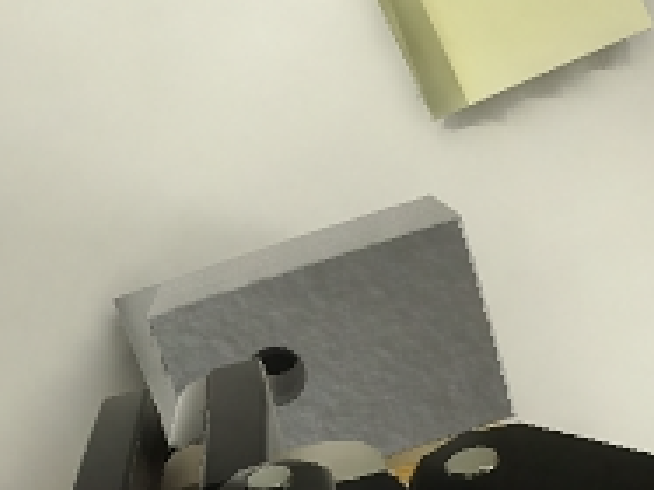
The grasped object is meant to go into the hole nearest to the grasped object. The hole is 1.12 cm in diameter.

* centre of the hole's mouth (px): (275, 376)
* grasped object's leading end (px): (211, 410)
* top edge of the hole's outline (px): (275, 346)
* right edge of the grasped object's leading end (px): (246, 410)
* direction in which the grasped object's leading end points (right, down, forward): [0.02, -0.36, 0.93]

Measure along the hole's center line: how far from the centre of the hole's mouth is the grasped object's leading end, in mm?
Hard to tell from nearly end-on: about 20 to 42 mm. A side view would help.
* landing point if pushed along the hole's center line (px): (219, 355)

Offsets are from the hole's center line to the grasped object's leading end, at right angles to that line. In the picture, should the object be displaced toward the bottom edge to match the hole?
Yes

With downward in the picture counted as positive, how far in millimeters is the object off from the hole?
-4.0 mm

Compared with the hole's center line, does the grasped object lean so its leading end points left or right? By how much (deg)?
Can't tell exactly from this view: probably between 38° left and 17° right. I'd look again from closer, or from another side.

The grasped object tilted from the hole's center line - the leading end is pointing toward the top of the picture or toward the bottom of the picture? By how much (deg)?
Can't tell exactly from this view: probably between 22° up and 33° down. I'd look again from closer, or from another side.
